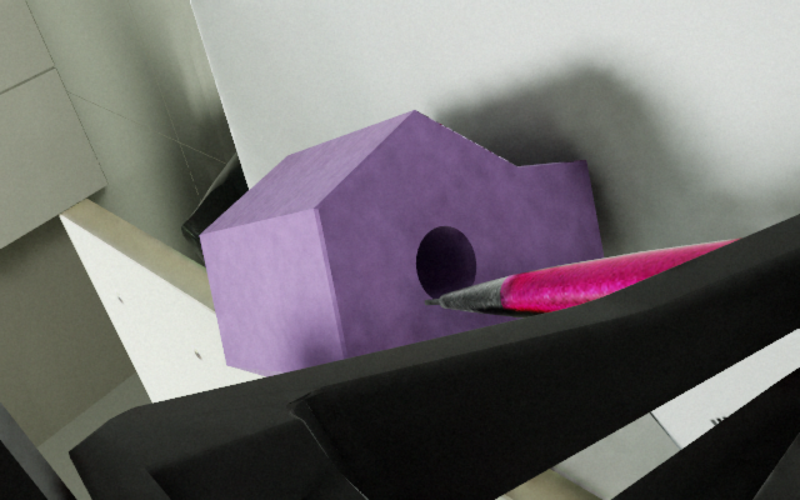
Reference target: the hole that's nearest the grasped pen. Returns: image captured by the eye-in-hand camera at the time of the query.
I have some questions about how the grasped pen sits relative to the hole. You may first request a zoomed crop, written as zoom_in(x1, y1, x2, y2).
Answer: zoom_in(280, 140, 580, 440)
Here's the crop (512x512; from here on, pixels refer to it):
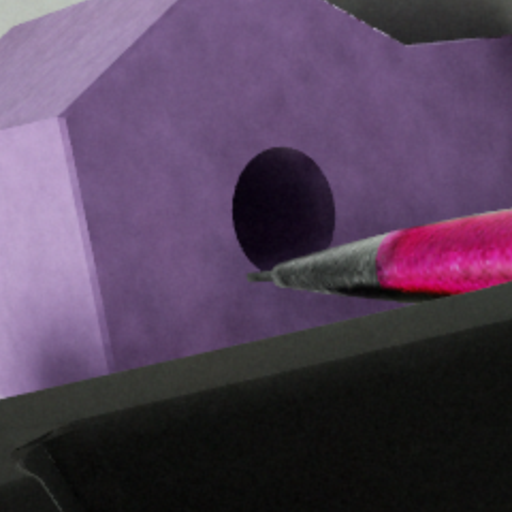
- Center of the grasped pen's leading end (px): (250, 277)
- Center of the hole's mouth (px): (285, 212)
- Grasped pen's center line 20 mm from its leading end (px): (394, 266)
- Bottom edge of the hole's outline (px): (289, 279)
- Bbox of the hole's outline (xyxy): [232, 147, 335, 279]
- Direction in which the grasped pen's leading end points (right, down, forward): [-0.60, 0.10, 0.79]
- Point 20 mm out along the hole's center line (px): (425, 200)
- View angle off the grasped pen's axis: 39°
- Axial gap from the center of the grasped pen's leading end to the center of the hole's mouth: 0.8 mm
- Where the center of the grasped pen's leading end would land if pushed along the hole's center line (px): (245, 277)
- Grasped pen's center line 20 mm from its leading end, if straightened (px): (390, 273)
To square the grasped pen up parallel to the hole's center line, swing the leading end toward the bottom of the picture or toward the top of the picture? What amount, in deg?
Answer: 1° up
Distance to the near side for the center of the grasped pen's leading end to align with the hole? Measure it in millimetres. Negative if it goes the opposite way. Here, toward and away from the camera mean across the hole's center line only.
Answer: -5.7
